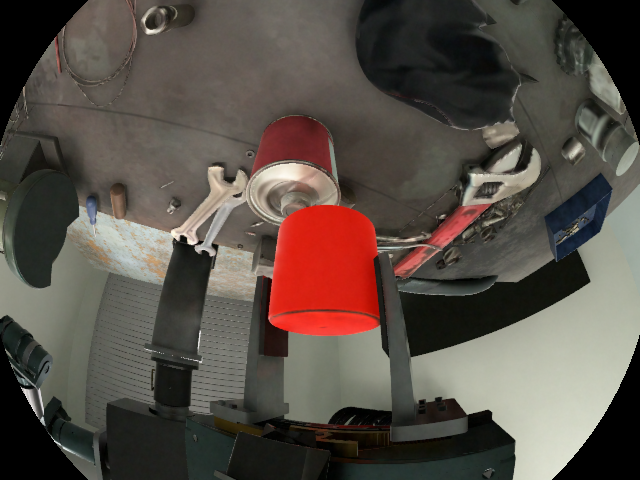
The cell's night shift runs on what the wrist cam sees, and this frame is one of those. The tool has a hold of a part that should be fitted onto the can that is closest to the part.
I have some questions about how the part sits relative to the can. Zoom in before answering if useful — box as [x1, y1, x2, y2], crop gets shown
[200, 100, 470, 370]
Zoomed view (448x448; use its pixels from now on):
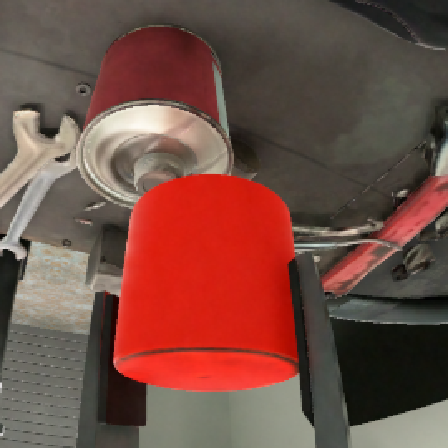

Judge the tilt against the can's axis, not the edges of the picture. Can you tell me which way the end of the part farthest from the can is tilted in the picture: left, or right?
Left

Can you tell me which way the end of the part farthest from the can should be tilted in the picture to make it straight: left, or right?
Right

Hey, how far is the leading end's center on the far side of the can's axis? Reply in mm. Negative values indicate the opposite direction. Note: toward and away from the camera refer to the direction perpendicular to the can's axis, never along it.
-13.7

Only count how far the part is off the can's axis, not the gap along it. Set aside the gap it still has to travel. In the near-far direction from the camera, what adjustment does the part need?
Move it farther from the camera.

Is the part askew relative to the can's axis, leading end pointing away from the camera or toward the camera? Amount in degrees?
0°
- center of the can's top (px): [159, 185]
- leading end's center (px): [210, 229]
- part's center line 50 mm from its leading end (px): [209, 371]
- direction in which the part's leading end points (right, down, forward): [0.02, -0.82, 0.57]
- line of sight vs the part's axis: 55°
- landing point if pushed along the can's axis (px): [206, 163]
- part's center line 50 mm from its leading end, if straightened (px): [218, 371]
